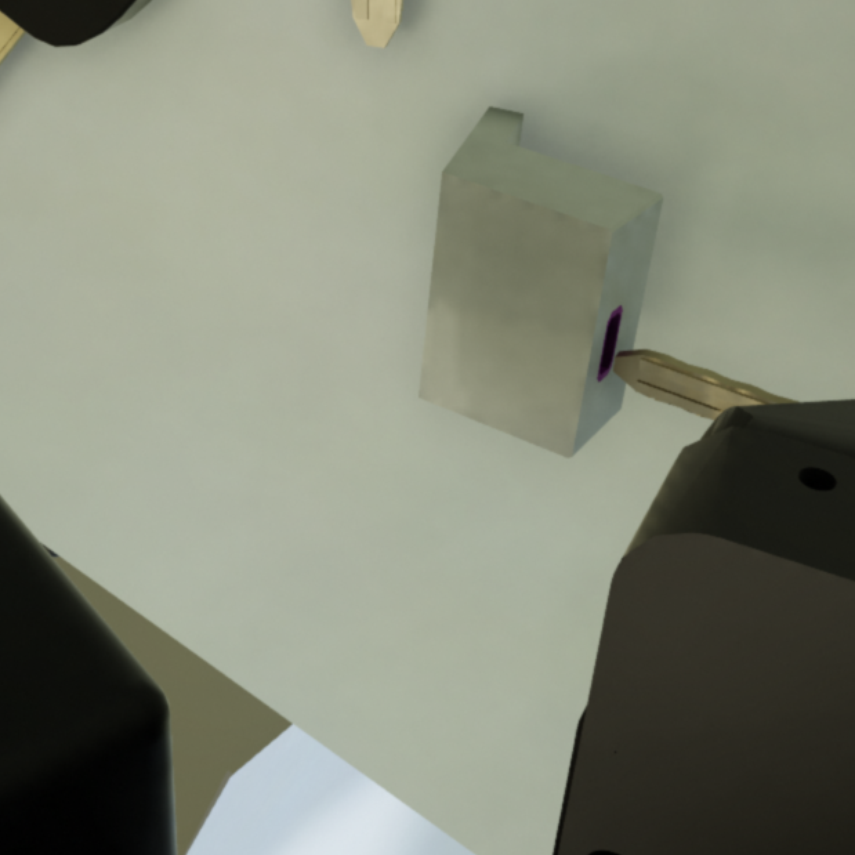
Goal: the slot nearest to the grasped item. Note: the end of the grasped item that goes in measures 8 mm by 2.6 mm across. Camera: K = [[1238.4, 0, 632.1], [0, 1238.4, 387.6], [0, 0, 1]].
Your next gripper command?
Tilt the grasped item's rear end 4° toward the camera, pivoting on its leading end. Roll it 12° clockwise, as seen from its rear end. Shift the grasped item 2.1 mm up in the image and 1.9 mm toward the camera. Then push it straight in.
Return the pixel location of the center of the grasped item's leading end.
[615, 361]
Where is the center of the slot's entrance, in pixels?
[609, 344]
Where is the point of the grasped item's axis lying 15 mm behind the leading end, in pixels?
[708, 395]
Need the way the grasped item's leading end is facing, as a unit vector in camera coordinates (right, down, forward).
[-0.92, -0.34, 0.21]
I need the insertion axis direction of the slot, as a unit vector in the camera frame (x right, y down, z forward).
[-0.90, -0.34, 0.28]
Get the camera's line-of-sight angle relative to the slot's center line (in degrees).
72°
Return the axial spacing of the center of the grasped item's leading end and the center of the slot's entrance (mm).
1.2 mm
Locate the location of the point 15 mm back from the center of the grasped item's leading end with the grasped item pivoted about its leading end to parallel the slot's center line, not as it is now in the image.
[706, 395]
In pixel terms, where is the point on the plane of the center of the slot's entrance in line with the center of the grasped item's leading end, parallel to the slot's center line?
[608, 358]
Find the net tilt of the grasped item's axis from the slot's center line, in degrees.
4°
